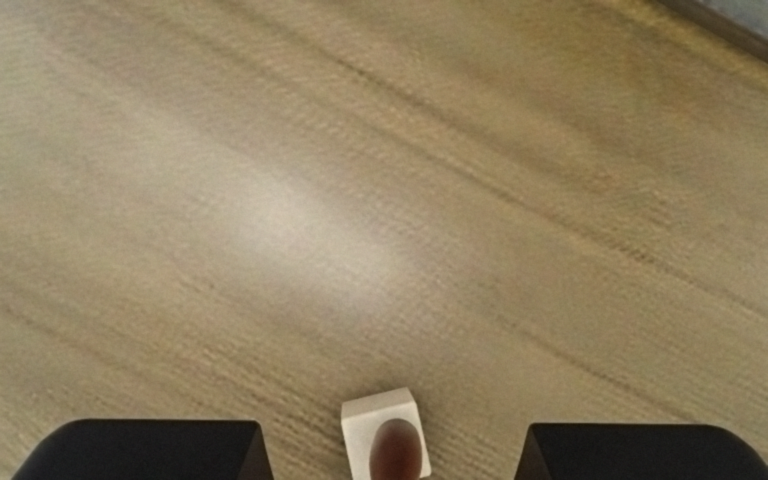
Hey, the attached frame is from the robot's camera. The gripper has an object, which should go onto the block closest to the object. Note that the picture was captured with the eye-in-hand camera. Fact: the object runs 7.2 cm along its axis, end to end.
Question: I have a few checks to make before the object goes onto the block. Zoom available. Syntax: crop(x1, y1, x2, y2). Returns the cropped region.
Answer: crop(300, 270, 510, 480)
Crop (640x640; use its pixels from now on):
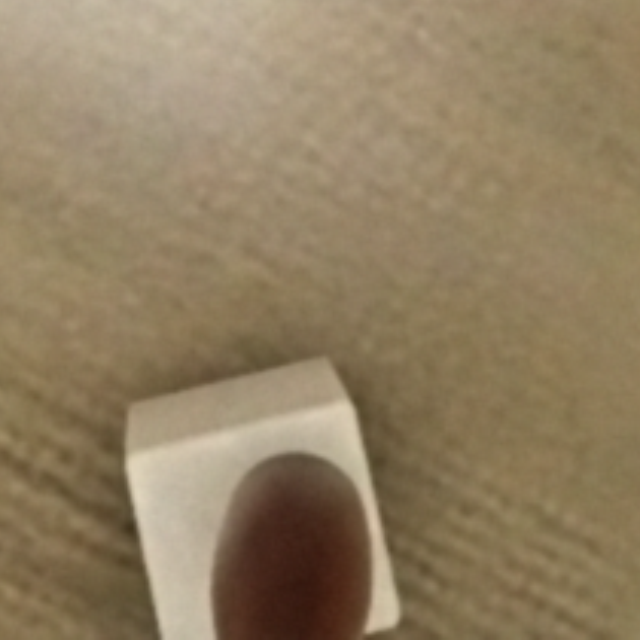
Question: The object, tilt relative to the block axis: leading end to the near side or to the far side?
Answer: Near side
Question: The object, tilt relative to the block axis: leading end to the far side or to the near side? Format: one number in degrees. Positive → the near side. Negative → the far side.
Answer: 2
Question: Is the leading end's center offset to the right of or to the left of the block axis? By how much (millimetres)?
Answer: 5 mm right
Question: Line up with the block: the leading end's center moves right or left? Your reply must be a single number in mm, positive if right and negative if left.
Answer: -5
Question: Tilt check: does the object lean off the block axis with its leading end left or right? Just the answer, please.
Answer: Right
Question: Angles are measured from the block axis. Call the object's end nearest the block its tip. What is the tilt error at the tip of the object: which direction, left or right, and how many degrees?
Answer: Right, 6°
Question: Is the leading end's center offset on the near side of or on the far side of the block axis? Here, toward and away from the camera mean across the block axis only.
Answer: Near side
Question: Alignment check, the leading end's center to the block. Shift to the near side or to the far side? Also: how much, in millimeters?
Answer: 2 mm to the far side
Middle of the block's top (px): [263, 541]
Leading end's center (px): [296, 519]
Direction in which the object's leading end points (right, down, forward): [0.03, 0.01, 1.00]
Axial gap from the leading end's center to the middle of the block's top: 3 mm
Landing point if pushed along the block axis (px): [293, 512]
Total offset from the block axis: 5 mm
